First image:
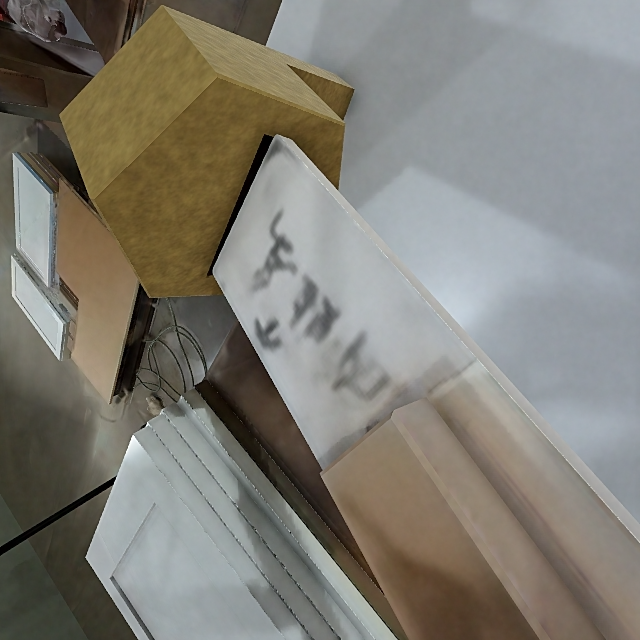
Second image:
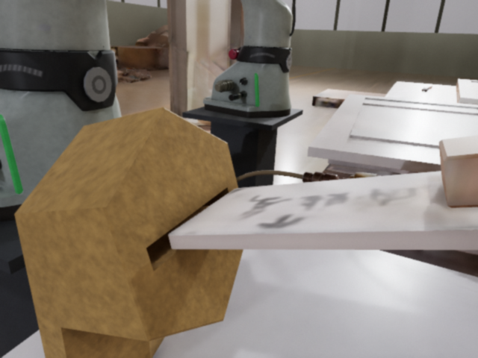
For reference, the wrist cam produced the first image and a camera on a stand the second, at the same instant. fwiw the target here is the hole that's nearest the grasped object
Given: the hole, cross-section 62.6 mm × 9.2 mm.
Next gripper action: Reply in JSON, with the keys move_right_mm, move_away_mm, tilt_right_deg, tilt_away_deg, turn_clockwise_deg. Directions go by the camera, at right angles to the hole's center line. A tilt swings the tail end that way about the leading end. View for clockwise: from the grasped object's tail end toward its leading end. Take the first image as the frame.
{"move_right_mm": -2.5, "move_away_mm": 4.5, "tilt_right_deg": -1, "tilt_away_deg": 0, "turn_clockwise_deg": -3}
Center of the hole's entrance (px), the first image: (241, 216)
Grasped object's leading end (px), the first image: (246, 210)
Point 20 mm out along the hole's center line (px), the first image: (265, 253)
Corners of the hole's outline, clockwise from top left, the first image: (264, 134), (287, 141), (225, 277), (205, 277)
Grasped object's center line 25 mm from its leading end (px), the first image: (277, 257)
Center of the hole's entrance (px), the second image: (196, 222)
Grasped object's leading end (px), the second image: (207, 213)
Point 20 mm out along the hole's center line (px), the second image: (238, 220)
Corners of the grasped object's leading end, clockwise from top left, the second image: (165, 235), (235, 188), (237, 198), (168, 248)
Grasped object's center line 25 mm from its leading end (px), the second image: (260, 211)
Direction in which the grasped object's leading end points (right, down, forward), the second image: [-0.88, 0.08, 0.46]
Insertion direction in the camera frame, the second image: [-0.88, 0.09, 0.47]
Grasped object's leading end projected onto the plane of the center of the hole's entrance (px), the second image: (201, 214)
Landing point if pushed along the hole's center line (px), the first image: (242, 205)
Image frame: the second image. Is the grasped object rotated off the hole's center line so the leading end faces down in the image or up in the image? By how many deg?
0 degrees
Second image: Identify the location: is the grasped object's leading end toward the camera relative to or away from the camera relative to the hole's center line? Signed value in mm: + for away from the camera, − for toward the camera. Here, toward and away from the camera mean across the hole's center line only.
3.8
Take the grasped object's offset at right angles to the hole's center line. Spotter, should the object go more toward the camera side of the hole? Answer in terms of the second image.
Yes
